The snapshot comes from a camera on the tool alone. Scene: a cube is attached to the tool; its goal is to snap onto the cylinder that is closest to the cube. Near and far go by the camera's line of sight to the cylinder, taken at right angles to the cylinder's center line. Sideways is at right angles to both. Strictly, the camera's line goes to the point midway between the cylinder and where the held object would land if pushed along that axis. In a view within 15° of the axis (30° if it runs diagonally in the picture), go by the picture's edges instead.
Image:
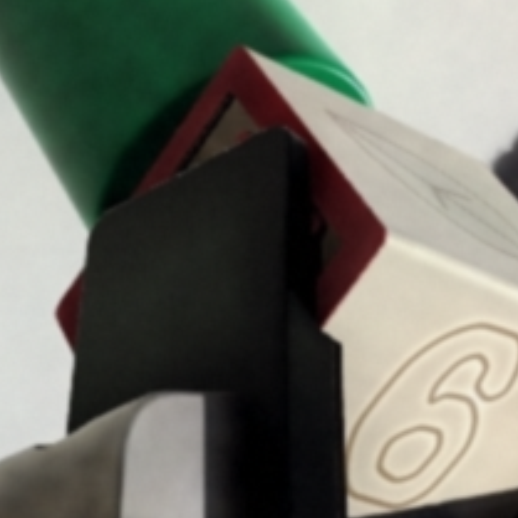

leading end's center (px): [273, 229]
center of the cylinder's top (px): [243, 185]
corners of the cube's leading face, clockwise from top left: [234, 38], [479, 157], [307, 393], [50, 307]
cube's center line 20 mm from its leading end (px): [363, 362]
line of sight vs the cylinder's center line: 47°
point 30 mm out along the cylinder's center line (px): [391, 409]
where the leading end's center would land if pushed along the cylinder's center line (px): [246, 188]
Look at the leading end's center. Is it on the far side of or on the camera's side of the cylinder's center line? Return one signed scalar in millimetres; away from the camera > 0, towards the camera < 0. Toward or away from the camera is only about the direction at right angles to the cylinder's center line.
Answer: 1
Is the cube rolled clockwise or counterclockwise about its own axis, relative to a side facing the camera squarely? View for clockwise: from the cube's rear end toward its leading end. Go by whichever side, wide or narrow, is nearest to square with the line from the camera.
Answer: counterclockwise
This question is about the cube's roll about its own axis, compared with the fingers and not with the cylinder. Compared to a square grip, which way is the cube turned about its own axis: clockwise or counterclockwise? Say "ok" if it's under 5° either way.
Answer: counterclockwise
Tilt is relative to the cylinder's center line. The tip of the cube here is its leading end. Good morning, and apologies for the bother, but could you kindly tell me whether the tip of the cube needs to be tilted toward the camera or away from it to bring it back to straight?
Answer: Toward
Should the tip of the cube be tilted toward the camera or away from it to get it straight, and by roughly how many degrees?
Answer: Toward the camera, 7°
